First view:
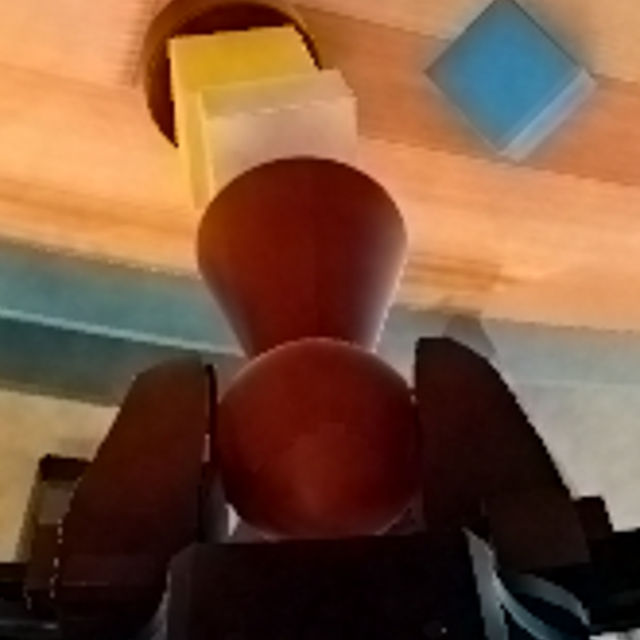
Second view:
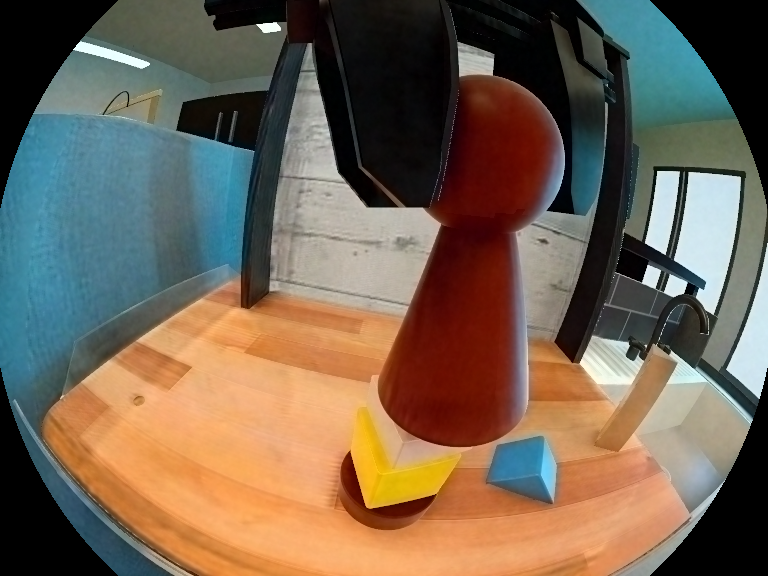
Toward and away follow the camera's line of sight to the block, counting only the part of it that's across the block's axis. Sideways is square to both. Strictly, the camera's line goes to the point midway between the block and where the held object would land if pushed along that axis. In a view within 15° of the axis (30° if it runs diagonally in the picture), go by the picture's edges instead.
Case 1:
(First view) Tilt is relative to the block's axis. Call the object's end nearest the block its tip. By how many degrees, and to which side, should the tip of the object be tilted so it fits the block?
9° to the left
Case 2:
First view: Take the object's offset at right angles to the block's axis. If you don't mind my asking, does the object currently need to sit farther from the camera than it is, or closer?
closer
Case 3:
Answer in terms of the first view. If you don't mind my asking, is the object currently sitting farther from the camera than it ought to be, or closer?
farther
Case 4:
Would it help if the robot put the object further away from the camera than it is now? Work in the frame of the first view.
No
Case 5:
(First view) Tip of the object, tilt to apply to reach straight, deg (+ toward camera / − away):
4°
